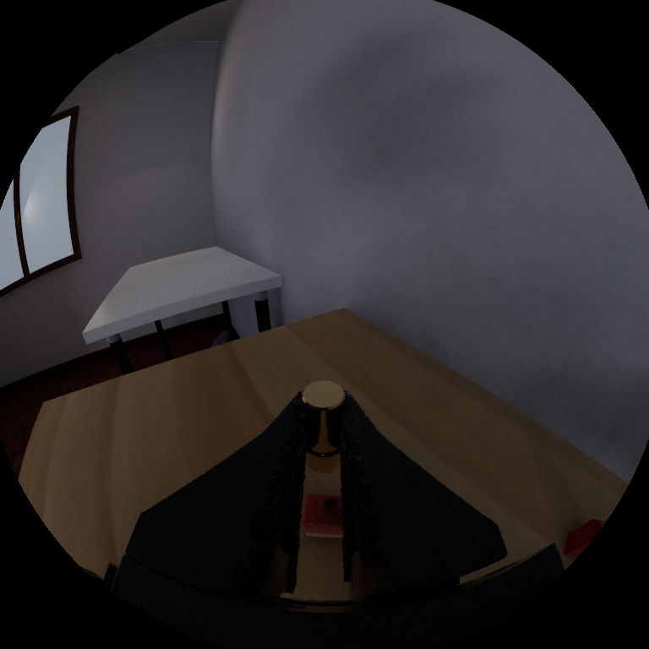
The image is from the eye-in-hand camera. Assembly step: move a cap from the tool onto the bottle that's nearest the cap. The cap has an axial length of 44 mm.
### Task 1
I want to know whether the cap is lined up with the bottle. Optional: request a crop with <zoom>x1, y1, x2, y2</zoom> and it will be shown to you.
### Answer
<zoom>240, 380, 400, 540</zoom>
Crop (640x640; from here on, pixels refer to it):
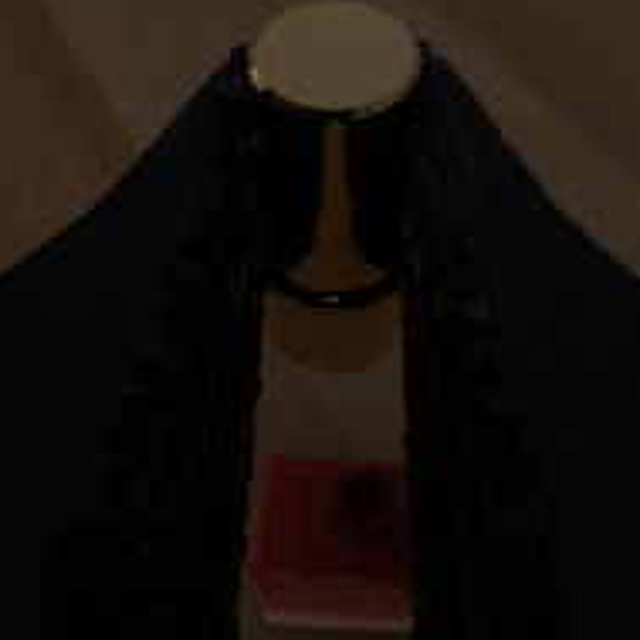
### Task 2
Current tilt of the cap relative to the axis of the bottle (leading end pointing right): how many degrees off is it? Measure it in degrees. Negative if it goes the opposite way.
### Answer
-0.1
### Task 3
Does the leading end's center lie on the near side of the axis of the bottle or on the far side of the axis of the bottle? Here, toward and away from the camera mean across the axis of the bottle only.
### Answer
Far side
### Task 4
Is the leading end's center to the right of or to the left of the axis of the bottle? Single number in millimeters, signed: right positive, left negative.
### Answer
-3.9
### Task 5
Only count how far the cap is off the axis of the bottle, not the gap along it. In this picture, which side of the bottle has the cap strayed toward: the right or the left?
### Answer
It has strayed toward the left.
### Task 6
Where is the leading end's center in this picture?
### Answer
[336, 312]
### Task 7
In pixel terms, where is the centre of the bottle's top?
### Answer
[364, 498]
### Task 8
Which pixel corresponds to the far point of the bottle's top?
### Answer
[364, 466]
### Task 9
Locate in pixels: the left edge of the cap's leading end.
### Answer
[263, 310]
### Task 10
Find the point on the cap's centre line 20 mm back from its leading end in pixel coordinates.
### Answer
[335, 215]
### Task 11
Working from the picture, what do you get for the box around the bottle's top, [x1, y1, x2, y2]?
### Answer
[327, 467, 401, 530]
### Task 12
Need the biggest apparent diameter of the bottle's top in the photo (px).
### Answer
74 px
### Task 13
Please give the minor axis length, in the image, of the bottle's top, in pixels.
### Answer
63 px
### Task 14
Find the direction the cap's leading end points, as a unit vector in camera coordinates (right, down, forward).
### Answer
[0.00, 0.89, 0.45]
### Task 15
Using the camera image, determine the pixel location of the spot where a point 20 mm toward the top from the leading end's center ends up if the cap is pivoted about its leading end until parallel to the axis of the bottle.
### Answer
[335, 218]
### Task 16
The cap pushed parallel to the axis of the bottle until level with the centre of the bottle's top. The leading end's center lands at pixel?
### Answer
[337, 423]
